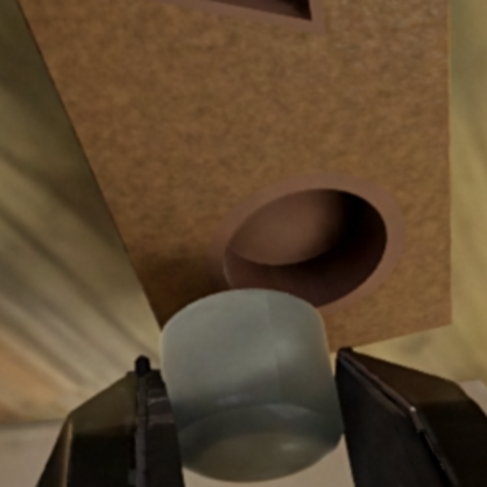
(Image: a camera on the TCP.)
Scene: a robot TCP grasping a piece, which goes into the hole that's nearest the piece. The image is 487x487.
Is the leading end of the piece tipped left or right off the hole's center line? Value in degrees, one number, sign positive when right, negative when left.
+4
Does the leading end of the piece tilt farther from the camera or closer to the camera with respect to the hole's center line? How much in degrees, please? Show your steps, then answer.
Leading end at (240, 335)
10 mm back along its center line: (249, 401)
If it were straight, that would be at (252, 394)
The difference has a component of 6.4 px farther from the camera
At about 4.77 px/mm, that's 6.4 / 4.77 = 1.3 mm
Its rear end leans asin(1.3 / 10) = 7° that way, so its leading end points closer to the camera
=> 7° closer
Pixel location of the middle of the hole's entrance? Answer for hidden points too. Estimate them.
(304, 254)
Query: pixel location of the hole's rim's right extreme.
(387, 233)
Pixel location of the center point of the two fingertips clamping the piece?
(242, 372)
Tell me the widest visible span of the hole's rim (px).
168
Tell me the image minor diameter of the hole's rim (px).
117
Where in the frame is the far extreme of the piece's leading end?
(255, 374)
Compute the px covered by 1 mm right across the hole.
7.1
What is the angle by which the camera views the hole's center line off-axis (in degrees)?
44
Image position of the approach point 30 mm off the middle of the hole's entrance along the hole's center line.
(356, 424)
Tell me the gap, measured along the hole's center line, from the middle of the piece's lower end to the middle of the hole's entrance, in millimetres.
13.2
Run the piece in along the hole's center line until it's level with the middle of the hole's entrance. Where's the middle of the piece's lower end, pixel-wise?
(227, 268)
